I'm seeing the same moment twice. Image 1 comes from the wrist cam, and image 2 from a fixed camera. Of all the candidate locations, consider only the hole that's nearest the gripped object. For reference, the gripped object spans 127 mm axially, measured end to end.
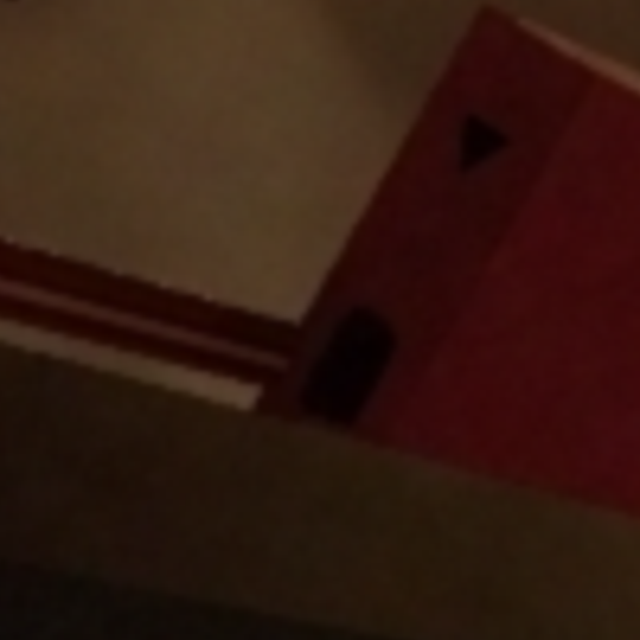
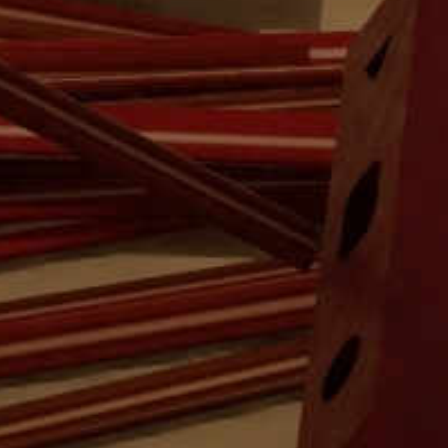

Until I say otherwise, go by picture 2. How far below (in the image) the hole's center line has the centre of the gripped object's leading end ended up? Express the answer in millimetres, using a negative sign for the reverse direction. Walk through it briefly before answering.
Leading end at (311, 249), hole at (359, 209)
Gap along the axis ≈ 1.9 mm
Pushed straight in, it lands at (330, 259)
Its miss has a component of 57.6 px down in the image
Scale that way ≈ 11.44 px/mm
Offset = 57.6 / 11.44 = 5.0 mm
=> 5.0
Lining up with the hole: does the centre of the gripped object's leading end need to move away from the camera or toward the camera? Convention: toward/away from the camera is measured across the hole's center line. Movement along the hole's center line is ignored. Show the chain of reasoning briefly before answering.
Picture 2: leading end at (311, 249), hole at (359, 209)
Picture 1: leading end at (284, 356), hole at (347, 370)
Let g be the gap along the axis, d the offset away from picture 2's camera, and s the offset downward in picture 2
s ≈ 5.0 mm
In picture 2 it looks 2.2 mm out along the axis: 0.96 g + 0.27 d = 2.2
In picture 1 it looks 0.4 mm across the axis (down is positive): -0.96 d + 0.28 s = 0.4
Solving: g = 2.0 mm, d = 1.0 mm
=> Toward
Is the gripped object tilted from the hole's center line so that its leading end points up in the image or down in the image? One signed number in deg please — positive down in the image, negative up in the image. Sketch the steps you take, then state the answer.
Leading end at (311, 249)
20 mm back along its center line: (113, 147)
If it were straight, that would be at (113, 146)
The difference has a component of 0.2 px down in the image
At about 11.54 px/mm, that's 0.2 / 11.54 = 0.0 mm
Its back end leans asin(0.0 / 20) = 0° that way
=> 0
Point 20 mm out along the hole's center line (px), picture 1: (185, 323)
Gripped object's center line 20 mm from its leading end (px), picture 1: (120, 311)
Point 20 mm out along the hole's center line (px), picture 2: (162, 106)
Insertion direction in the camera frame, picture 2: [0.86, 0.45, 0.22]
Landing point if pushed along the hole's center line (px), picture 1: (299, 361)
